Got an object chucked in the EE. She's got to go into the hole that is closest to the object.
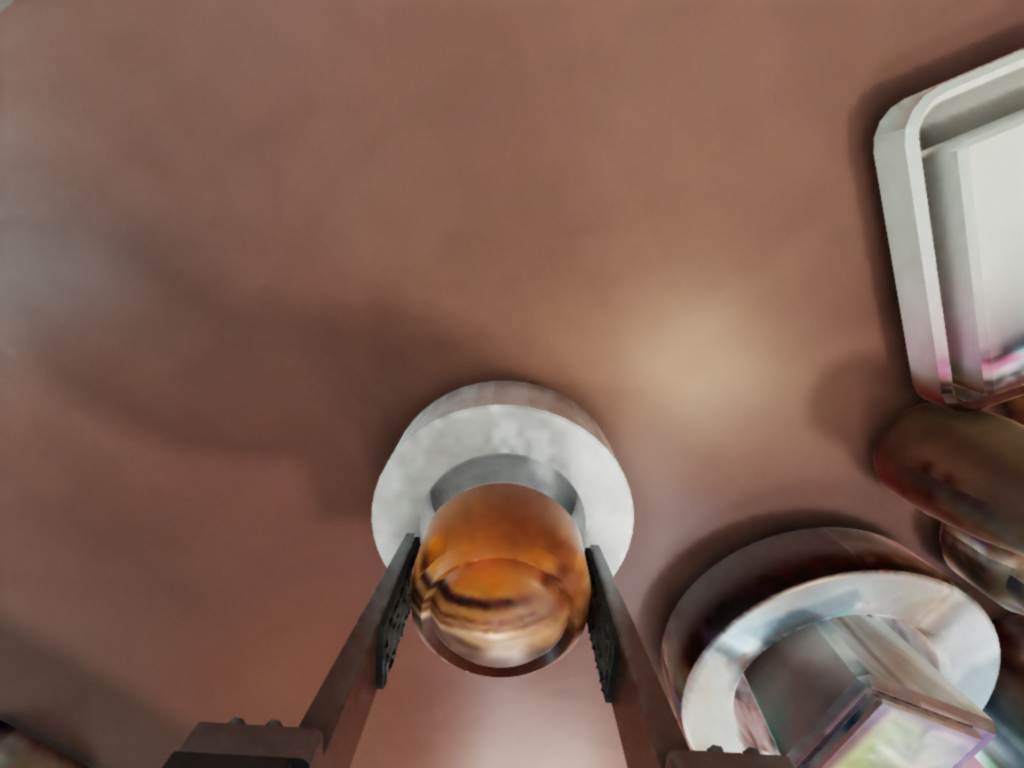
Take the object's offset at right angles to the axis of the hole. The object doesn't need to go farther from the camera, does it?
No, it doesn't.

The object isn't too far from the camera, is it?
Yes, it is.
